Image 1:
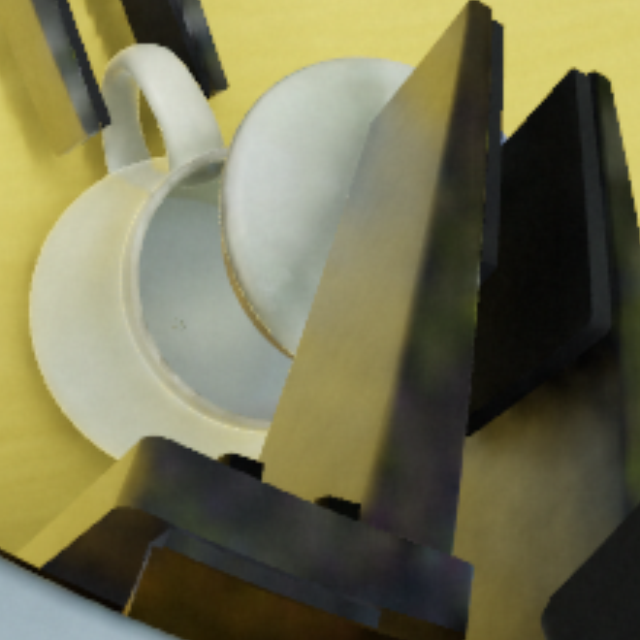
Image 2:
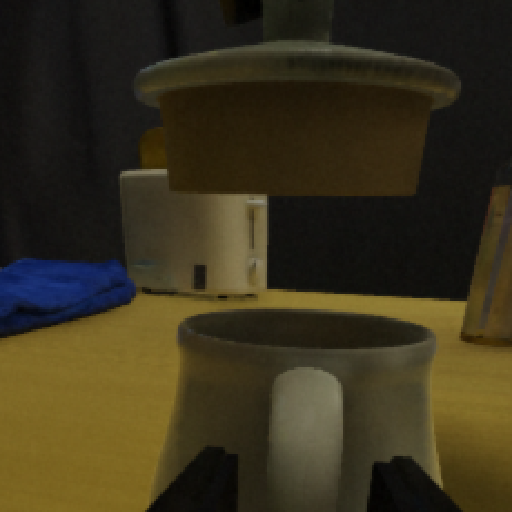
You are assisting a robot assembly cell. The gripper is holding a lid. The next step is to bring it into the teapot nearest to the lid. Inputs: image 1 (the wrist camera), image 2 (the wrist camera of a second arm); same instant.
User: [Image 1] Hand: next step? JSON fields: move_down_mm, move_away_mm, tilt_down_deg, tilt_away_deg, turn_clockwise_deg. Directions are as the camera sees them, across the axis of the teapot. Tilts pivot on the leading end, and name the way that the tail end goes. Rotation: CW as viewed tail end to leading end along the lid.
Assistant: {"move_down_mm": 0.1, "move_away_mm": -5.1, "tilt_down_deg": 4, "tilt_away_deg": -1, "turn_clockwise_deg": 0}
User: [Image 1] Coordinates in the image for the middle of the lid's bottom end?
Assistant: (354, 245)
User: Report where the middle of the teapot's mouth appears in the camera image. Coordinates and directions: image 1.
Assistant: (276, 282)
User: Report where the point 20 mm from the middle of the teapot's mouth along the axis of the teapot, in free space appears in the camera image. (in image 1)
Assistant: (317, 263)
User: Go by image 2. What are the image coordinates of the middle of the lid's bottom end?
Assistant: (291, 193)
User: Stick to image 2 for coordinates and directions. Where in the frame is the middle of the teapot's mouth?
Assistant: (306, 325)
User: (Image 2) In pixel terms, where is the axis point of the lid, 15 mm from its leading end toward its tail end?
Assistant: (294, 101)
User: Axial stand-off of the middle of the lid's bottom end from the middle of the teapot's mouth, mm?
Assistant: 27 mm
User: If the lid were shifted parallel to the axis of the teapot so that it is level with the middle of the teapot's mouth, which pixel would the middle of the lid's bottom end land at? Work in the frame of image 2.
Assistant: (285, 324)
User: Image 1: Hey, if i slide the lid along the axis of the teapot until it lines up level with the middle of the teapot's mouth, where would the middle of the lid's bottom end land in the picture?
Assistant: (296, 272)
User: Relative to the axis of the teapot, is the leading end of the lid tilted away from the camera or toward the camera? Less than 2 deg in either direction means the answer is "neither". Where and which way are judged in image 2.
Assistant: Away
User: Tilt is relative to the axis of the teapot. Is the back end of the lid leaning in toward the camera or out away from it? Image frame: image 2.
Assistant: toward
